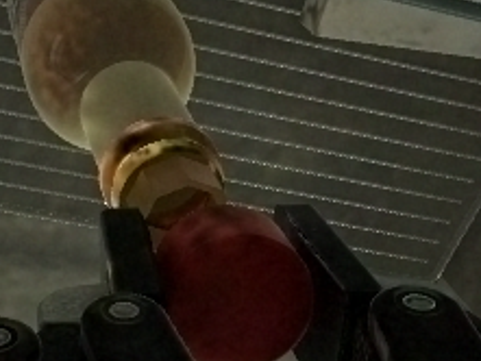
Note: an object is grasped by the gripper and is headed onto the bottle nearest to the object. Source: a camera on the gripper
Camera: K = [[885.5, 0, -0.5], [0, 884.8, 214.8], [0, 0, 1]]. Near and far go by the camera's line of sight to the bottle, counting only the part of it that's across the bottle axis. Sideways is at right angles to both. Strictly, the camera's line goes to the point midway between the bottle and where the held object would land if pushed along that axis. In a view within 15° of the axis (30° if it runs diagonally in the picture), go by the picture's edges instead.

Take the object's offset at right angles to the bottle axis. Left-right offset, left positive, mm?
-2.2 mm

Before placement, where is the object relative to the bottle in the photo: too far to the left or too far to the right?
It's too far to the right.

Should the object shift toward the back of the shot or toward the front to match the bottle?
Toward the back

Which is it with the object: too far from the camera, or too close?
Too close to the camera, 4.2 mm.

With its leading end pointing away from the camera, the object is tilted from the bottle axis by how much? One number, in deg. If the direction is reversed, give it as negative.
10

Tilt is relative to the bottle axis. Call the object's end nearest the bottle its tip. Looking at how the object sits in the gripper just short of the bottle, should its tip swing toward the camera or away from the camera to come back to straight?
Its tip should swing 10° toward the camera.

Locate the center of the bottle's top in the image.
[184, 222]

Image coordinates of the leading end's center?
[220, 271]

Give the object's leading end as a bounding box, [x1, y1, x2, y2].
[150, 203, 291, 334]

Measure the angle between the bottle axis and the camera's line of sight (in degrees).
35°

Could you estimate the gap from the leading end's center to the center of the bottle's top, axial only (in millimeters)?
24.1 mm

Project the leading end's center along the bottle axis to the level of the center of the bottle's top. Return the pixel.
[186, 201]
